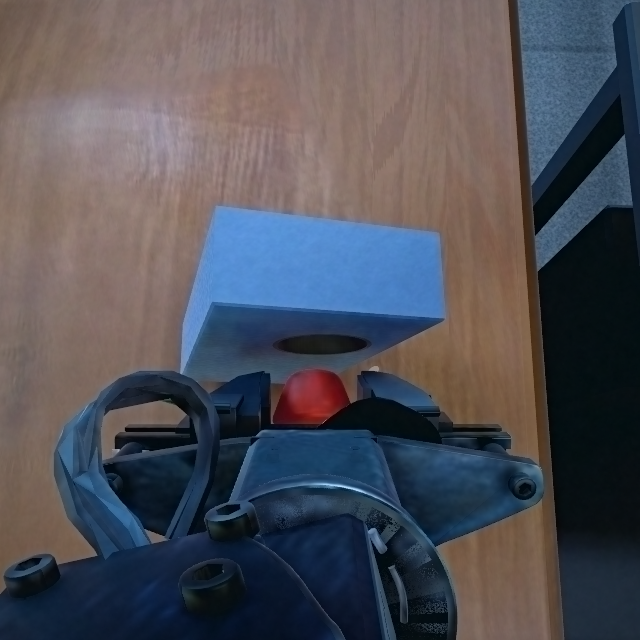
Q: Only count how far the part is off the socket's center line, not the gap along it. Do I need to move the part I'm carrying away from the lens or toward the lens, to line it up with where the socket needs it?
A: I need to move it toward the lens.
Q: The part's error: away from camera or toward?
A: Away from the camera.
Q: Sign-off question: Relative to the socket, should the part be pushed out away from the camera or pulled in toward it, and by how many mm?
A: In toward the camera, 7.7 mm
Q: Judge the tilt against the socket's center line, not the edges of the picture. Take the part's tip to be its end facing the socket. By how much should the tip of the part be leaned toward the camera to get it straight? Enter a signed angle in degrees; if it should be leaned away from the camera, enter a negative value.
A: 5°
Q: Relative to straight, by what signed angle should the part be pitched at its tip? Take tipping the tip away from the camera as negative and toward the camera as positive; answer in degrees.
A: +5°
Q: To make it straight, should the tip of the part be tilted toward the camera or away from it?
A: The tip should be tilted 5° toward the camera.
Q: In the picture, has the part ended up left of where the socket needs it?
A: Yes
